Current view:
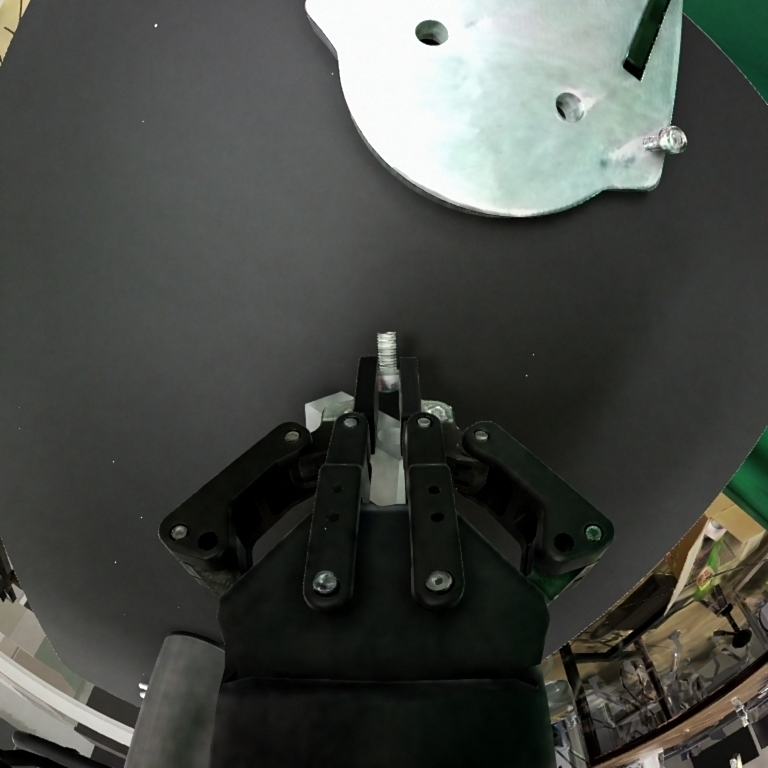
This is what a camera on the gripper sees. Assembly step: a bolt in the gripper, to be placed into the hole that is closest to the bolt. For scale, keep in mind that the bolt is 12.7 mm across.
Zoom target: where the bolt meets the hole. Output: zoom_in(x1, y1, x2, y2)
zoom_in(310, 290, 510, 490)
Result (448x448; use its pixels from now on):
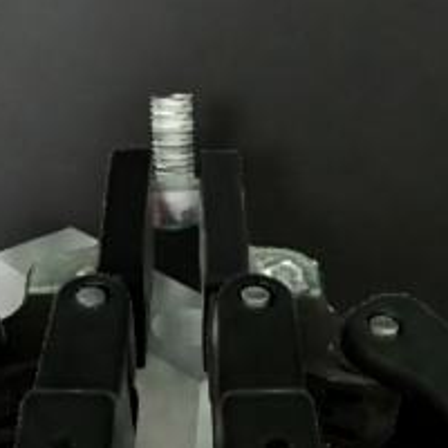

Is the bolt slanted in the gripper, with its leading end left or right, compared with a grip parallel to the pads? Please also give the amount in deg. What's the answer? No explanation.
Right, 1°

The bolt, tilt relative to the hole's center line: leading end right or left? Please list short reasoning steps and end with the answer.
Leading end at x=175, y=222
20 mm back along its center line: x=172, y=118
If it were straight, that would be at x=179, y=123
The difference has a component of 8.2 px left
At about 5.42 px/mm, that's 8.2 / 5.42 = 1.5 mm
Its back end leans asin(1.5 / 20) = 4° that way, so its leading end points right
So: Right

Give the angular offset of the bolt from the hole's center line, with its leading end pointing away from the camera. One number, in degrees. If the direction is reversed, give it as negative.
-11

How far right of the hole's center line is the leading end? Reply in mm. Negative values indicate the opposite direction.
-3.3

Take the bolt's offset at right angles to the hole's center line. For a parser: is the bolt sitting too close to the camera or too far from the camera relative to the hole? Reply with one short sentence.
It is too far from the camera.

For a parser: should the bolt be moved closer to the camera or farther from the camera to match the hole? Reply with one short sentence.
It should be moved closer to the camera.
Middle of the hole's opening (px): x=187, y=326
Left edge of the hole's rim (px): x=150, y=324
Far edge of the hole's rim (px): x=187, y=307
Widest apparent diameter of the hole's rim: 73 px
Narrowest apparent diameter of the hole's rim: 38 px
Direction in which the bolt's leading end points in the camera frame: [0.03, 0.97, 0.22]
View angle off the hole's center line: 59°
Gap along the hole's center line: 21.7 mm
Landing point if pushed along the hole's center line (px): x=170, y=320
